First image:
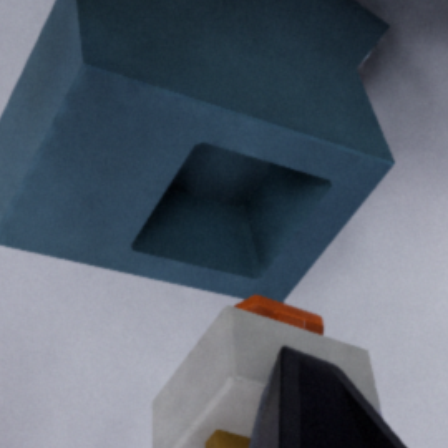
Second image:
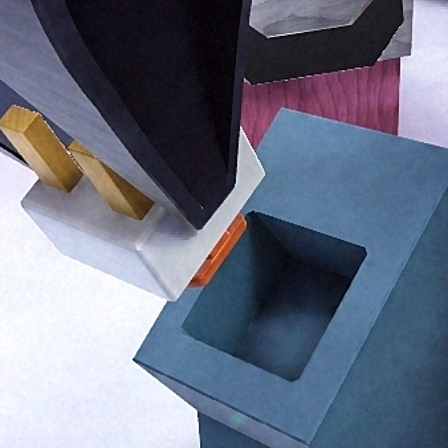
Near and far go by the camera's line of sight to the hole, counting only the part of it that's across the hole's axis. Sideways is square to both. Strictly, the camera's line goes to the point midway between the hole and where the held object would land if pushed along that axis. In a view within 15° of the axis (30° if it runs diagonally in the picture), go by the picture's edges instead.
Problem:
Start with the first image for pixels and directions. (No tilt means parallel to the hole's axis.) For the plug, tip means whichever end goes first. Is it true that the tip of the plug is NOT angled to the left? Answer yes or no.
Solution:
yes
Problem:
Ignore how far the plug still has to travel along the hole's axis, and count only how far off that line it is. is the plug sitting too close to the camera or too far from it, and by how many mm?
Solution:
too far from the camera, 7 mm
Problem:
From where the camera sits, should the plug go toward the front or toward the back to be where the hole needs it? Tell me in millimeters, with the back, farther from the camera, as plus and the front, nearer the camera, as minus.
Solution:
-7 mm
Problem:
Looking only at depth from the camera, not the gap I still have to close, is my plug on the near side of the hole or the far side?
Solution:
It's on the far side.
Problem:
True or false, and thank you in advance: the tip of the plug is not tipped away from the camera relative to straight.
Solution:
False
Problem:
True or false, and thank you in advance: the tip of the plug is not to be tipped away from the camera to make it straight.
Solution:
True
